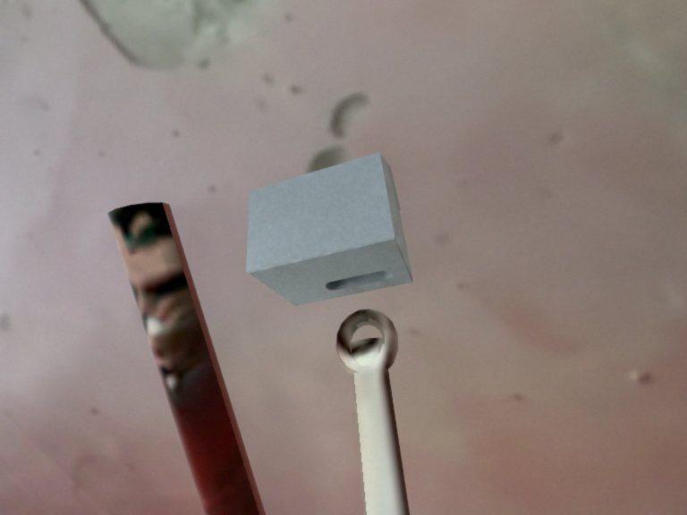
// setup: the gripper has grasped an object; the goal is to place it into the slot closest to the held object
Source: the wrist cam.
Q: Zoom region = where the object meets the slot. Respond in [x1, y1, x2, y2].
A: [250, 215, 550, 515]
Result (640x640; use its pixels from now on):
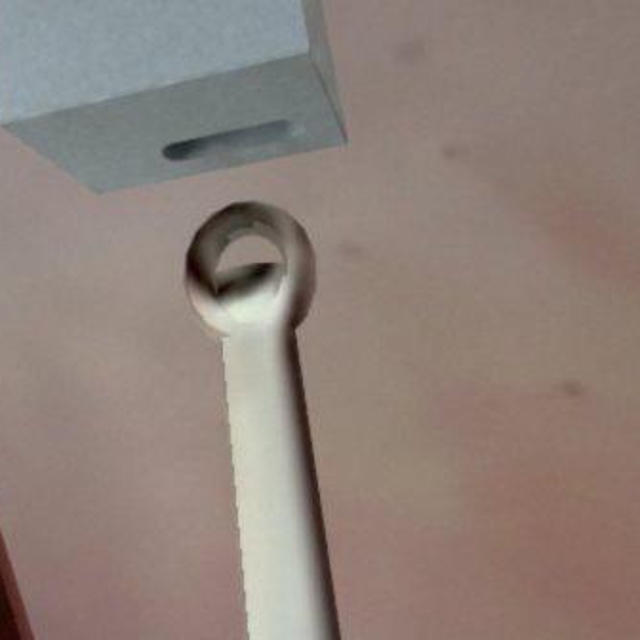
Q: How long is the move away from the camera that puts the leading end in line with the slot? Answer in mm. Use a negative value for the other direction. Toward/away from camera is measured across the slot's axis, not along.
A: -7
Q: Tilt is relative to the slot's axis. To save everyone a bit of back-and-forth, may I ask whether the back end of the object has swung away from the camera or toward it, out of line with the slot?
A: Toward
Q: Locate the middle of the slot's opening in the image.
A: [231, 141]
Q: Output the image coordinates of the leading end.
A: [238, 200]
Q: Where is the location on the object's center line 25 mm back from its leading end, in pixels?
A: [252, 323]
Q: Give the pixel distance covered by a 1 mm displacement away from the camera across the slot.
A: 2.0
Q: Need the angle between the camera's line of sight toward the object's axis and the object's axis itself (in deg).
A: 64
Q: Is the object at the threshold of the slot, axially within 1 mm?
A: no
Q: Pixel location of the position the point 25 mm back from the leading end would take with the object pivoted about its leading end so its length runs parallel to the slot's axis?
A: [253, 327]
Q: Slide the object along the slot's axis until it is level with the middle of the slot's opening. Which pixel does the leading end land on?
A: [233, 155]
